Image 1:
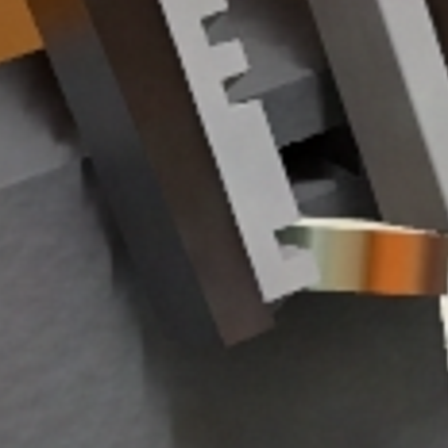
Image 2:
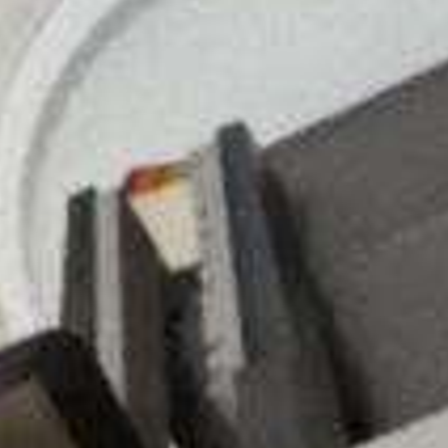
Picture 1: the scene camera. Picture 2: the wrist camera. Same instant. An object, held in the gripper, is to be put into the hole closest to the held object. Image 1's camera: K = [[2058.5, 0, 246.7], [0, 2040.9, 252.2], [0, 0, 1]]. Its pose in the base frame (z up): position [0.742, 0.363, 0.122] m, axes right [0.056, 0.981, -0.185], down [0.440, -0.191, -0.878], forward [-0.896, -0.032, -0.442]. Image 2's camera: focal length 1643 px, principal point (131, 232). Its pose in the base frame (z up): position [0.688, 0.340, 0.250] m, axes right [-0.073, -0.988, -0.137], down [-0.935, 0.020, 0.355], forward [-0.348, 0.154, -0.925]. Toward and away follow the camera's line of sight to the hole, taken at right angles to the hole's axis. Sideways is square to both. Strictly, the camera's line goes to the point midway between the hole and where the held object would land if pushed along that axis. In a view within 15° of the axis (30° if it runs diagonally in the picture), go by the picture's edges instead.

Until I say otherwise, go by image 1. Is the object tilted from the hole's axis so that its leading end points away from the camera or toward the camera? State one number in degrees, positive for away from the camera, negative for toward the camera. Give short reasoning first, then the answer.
If it were straight, the object would be seen about 35° from end-on
It's seen about 21° from end-on
Its tail end leans 35 - 21 = 14° toward the camera, so its leading end points away from the camera
Answer: 14
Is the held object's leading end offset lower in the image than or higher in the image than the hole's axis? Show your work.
Leading end at (289, 244), hole at (283, 178)
Gap along the axis ≈ 4.0 mm
Pushed straight in, it lands at (263, 226)
Its miss has a component of 51.8 px down in the image
Scale that way ≈ 13.8 px/mm
Offset = 51.8 / 13.8 = 3.8 mm
Answer: Lower
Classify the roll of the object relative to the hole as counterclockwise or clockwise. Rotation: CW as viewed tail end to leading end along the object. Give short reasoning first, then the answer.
Across its leading end, its midline runs from (287, 271) to (292, 216)
Matched to the hole, that would run from (297, 270) to (281, 217)
So it's rolled about 23° clockwise
Answer: Clockwise
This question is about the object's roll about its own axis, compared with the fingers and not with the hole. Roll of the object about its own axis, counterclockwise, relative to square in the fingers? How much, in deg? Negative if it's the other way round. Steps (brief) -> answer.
Across its leading end, its midline runs from (287, 271) to (292, 216)
Square in the fingers, that would run from (298, 270) to (281, 217)
So it's rolled about 23° clockwise
Answer: -23
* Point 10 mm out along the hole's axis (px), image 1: (353, 220)
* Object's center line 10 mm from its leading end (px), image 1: (343, 255)
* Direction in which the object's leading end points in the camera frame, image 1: [-0.33, -0.08, 0.94]
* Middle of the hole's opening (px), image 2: (209, 300)
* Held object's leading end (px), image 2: (212, 257)
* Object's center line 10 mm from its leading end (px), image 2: (179, 198)
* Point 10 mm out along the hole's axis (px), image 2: (171, 233)
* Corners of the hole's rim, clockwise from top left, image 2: (168, 312), (254, 273), (251, 288), (163, 328)
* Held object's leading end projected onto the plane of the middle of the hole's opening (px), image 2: (227, 283)
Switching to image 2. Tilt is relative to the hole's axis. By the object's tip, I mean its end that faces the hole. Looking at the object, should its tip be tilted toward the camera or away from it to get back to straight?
toward
